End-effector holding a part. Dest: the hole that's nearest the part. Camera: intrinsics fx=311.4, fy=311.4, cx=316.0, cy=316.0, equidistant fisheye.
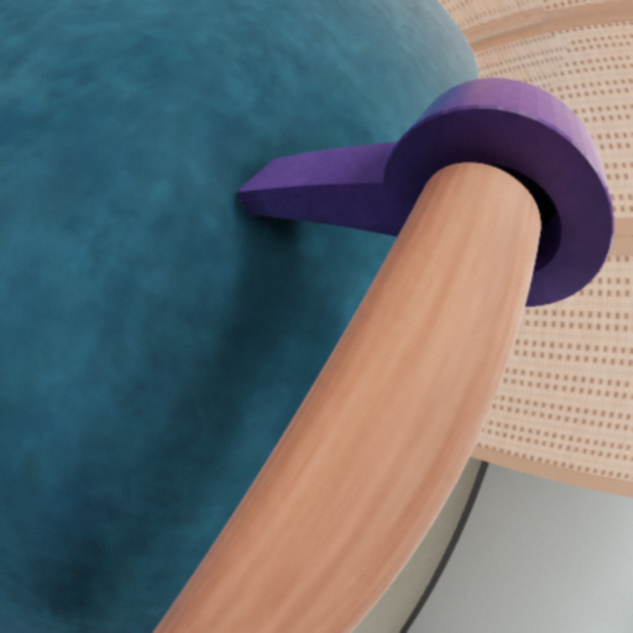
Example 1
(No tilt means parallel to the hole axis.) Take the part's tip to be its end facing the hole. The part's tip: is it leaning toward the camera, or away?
toward
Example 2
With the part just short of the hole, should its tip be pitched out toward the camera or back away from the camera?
Back away from the camera
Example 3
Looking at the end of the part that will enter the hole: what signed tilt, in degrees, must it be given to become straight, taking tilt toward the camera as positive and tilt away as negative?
-6°
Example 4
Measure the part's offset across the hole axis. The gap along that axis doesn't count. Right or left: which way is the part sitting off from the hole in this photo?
left
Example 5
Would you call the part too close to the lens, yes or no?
Yes
